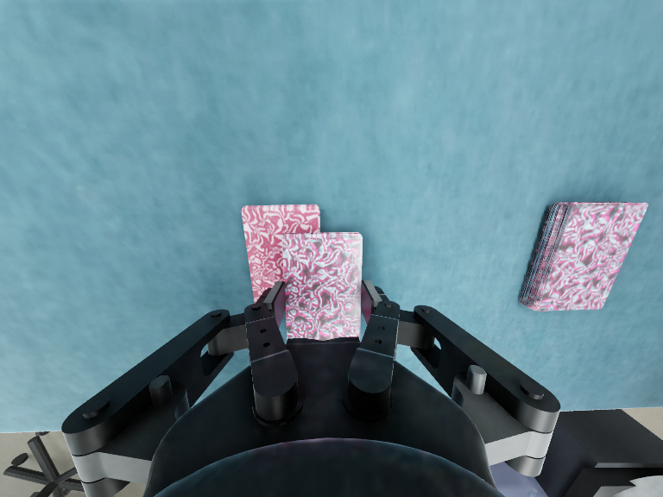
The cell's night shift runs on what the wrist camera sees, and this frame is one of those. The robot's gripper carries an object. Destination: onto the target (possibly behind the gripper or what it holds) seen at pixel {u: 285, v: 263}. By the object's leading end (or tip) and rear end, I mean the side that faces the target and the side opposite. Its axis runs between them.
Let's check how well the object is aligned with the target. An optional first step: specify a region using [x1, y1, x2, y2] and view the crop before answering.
[140, 110, 440, 410]
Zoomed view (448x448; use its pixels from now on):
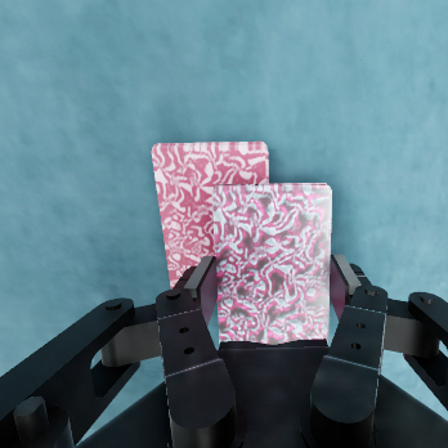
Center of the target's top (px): (216, 230)
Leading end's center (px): (273, 269)
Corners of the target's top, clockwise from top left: (148, 145), (268, 144), (272, 300), (172, 303)
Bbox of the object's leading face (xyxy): [212, 182, 329, 349]
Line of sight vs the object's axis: 22°
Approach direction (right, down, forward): [-0.03, -0.29, 0.96]
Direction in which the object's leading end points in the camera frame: [-0.04, -0.17, 0.99]
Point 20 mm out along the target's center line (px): (208, 245)
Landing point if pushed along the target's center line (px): (273, 258)
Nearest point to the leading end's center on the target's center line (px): (211, 239)
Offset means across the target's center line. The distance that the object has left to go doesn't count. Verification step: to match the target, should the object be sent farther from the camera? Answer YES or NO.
NO
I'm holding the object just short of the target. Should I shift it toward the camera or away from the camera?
I should shift it toward the camera.
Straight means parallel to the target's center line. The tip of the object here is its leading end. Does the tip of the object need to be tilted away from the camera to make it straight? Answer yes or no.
no
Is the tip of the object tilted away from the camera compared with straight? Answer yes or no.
yes
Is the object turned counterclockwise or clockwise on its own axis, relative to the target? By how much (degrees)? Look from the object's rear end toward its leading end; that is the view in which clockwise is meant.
0°
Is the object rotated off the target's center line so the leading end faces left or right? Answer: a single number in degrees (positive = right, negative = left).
2
